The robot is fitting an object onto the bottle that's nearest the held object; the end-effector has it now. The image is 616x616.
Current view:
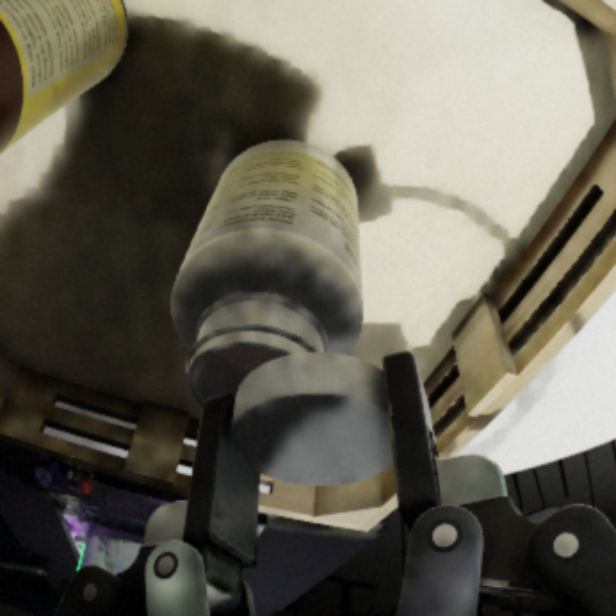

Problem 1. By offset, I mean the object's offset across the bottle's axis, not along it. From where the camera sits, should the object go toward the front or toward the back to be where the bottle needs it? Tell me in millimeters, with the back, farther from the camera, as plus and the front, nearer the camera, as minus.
+3.4 mm
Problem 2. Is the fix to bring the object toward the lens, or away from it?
Away from the lens, 3.4 mm.
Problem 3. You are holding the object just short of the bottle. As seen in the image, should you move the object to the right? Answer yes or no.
No
